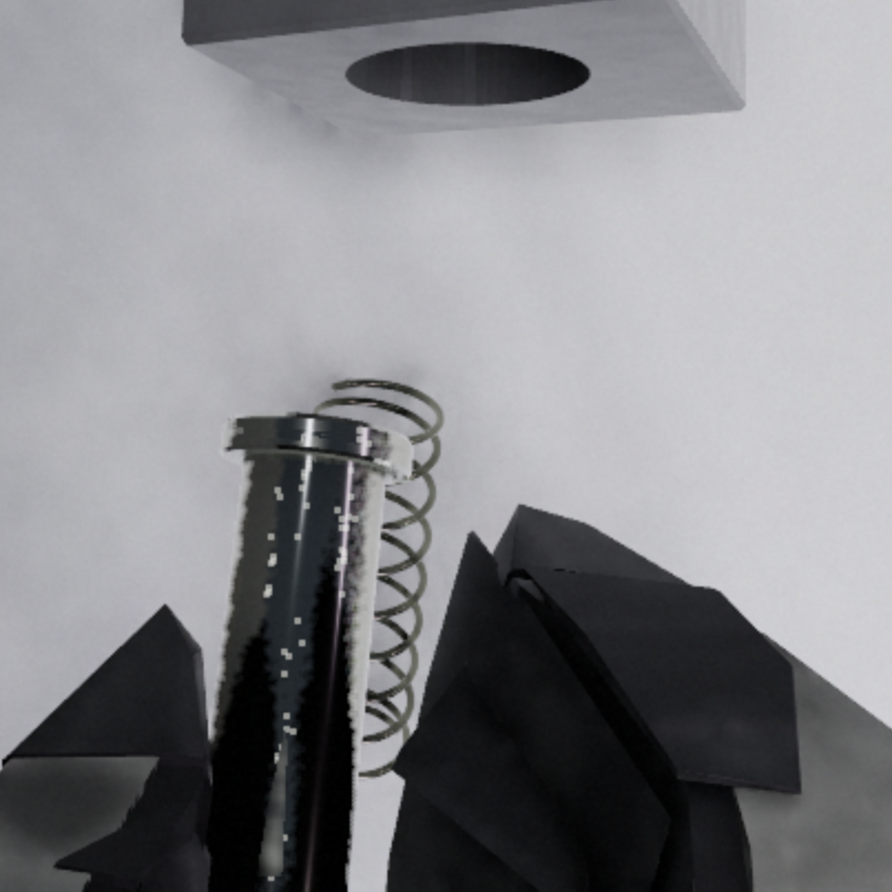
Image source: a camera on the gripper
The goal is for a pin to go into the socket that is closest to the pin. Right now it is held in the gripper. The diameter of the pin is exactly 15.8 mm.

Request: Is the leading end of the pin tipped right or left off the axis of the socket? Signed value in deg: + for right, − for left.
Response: 4
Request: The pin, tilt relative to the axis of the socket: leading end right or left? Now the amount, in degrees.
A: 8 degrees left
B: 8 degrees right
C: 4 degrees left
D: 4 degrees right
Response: D
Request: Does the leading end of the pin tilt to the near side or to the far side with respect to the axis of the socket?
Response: far side
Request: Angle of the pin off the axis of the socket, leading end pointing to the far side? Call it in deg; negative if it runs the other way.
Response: 10
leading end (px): (318, 431)
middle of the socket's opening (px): (466, 76)
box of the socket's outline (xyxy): [346, 42, 589, 105]
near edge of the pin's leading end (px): (315, 412)
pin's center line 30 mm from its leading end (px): (277, 816)
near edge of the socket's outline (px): (473, 42)
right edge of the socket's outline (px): (589, 78)
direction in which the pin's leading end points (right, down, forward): [0.13, -0.95, 0.29]
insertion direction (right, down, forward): [0.04, -0.99, 0.13]
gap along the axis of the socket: 31 mm
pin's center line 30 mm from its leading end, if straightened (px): (305, 808)
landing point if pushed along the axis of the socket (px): (330, 73)
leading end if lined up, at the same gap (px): (458, 437)
